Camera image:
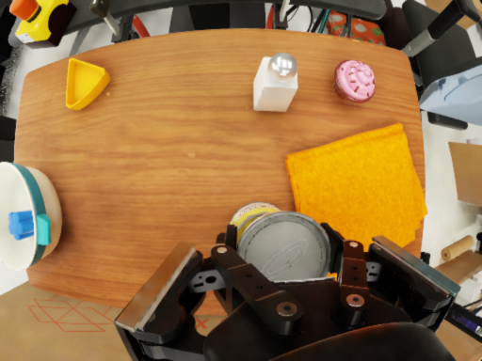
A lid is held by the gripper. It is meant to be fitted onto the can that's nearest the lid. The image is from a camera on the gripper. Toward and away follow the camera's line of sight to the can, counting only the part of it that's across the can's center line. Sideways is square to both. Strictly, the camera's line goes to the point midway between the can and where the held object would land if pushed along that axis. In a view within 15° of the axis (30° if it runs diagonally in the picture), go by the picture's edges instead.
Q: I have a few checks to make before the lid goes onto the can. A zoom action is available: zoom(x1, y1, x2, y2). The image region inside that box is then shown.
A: zoom(210, 190, 380, 360)
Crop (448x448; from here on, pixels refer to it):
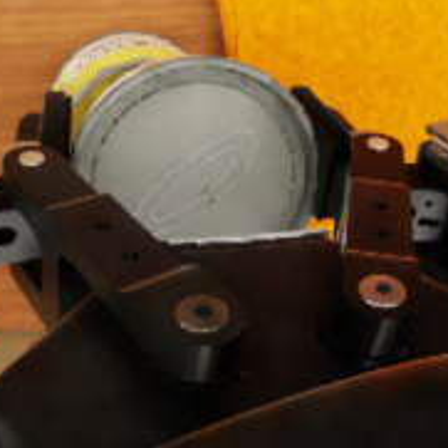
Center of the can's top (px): (145, 147)
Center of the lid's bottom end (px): (188, 172)
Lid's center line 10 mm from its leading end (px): (195, 183)
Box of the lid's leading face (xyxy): [69, 55, 299, 279]
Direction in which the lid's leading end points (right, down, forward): [-0.01, 0.05, 1.00]
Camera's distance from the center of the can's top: 19.6 cm
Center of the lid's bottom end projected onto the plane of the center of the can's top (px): (166, 136)
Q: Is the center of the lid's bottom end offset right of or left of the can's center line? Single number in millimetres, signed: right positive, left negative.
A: +7
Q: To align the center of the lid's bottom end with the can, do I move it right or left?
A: Left
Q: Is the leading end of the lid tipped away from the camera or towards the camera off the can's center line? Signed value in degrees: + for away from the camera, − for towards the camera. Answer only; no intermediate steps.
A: +4
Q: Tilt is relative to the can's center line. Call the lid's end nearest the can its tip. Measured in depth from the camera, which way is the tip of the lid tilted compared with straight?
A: Away from the camera
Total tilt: 4°
